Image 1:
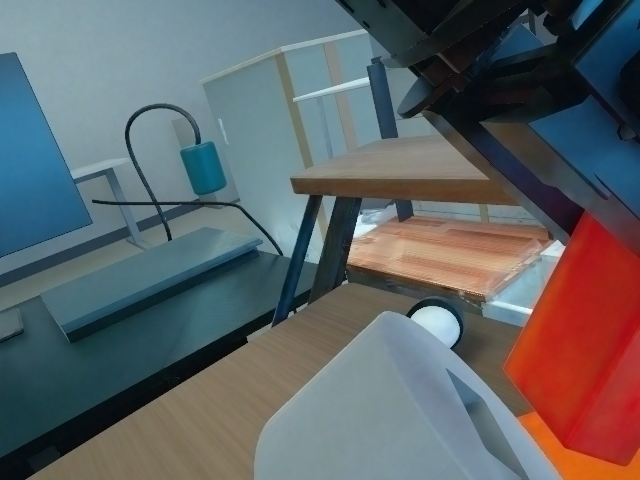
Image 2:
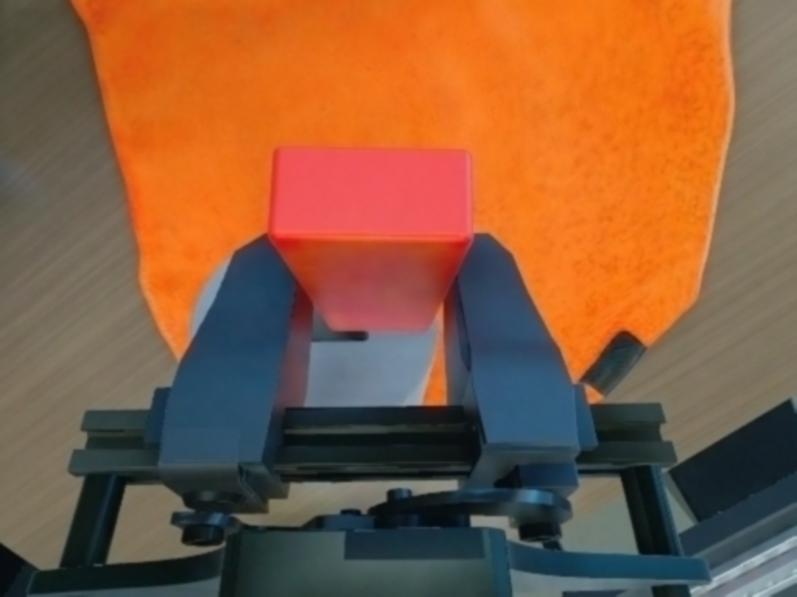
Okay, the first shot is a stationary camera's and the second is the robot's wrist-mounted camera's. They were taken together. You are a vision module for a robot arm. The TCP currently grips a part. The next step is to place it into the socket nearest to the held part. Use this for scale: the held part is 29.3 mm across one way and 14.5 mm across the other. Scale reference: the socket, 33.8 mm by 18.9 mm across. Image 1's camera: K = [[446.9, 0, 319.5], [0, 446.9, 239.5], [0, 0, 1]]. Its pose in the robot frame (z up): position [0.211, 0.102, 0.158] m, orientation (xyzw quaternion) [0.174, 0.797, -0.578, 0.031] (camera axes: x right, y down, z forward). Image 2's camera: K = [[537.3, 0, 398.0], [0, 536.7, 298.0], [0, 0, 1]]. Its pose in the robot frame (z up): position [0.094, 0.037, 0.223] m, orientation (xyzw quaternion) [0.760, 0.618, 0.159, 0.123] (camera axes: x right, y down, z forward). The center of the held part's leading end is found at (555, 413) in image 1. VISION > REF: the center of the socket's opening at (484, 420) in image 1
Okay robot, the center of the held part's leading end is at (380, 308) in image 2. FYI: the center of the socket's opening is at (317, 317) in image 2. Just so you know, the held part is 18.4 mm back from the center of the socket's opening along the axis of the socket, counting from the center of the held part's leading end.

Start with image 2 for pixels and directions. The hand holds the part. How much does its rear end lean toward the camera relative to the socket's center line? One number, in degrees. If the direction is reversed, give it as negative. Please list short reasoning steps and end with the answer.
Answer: Leading end at (380, 308)
50 mm back along its center line: (377, 261)
If it were straight, that would be at (390, 185)
The difference has a component of 65.0 px toward the camera
At about 3.47 px/mm, that's 65.0 / 3.47 = 18.7 mm
Its rear end leans asin(18.7 / 50) = 22° that way, so its leading end points away from the camera
Final answer: 22
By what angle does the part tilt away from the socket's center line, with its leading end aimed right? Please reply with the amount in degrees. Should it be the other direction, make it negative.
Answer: 4
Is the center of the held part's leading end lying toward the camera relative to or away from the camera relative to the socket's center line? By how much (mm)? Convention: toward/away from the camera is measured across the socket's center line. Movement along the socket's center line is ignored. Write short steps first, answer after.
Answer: Image 2: leading end at (380, 308), socket at (317, 317)
Image 1: leading end at (555, 413), socket at (484, 420)
Let g be the gap along the axis, d the offset away from image 2's camera, and s the offset to the right in image 2
s ≈ 19.9 mm
In image 2 it looks 0.8 mm out along the axis: 0.54 g + 0.84 d - 0.09 s = 0.8
In image 1 it looks 13.3 mm out along the axis: 0.97 g + 0.16 d - 0.16 s = 13.3
Solving: g = 18.4 mm, d = -8.8 mm
Final answer: 8.8 mm toward
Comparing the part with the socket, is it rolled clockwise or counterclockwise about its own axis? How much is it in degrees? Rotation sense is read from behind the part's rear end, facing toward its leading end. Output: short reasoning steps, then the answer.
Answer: Across its leading end, its midline runs from (331, 307) to (429, 308)
Matched to the socket, that would run from (331, 309) to (429, 306)
So it's rolled about 3° clockwise
Final answer: 3° clockwise
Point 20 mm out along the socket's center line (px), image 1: (540, 375)
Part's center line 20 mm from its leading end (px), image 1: (599, 336)
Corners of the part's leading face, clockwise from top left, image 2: (332, 283), (429, 285), (429, 332), (330, 331)
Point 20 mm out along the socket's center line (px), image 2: (313, 281)
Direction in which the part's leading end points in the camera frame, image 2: [-0.02, 0.21, 0.98]
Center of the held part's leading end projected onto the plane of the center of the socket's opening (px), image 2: (378, 339)
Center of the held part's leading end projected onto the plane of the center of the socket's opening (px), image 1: (493, 462)
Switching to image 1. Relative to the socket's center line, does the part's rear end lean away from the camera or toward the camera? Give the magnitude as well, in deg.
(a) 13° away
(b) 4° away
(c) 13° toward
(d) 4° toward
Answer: c
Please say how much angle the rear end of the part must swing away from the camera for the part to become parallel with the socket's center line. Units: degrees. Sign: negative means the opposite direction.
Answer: 13
